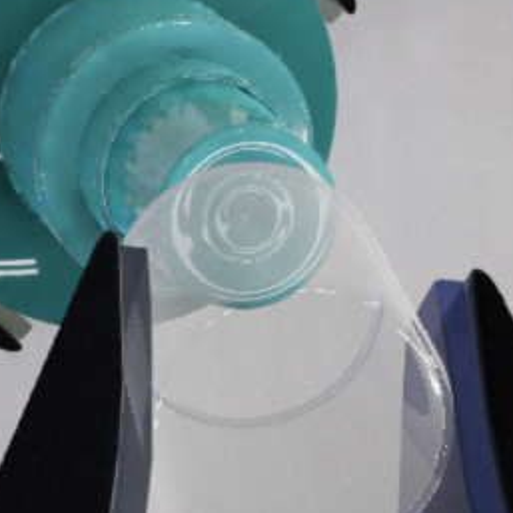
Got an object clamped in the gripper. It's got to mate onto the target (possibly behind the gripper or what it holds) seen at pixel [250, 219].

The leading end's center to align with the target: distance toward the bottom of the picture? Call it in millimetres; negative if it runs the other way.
-4.6
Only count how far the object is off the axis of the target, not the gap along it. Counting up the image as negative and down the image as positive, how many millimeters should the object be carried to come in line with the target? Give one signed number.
-4.6 mm
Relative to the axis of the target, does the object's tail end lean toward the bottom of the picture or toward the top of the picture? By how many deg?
Down, 3 degrees
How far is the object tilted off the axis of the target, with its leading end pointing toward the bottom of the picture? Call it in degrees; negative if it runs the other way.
-3
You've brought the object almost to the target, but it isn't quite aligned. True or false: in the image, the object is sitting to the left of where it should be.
True
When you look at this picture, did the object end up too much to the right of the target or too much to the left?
left
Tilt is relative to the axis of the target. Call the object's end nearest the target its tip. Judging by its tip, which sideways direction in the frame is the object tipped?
Right
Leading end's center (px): (248, 296)
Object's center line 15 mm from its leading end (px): (277, 371)
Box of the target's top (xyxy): [157, 125, 341, 312]
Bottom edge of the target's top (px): (250, 313)
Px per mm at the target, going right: 12.7
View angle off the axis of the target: 21 degrees
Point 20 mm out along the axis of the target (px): (331, 293)
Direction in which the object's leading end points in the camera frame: [-0.11, -0.22, 0.97]
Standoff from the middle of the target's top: 4.4 mm
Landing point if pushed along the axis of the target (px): (232, 279)
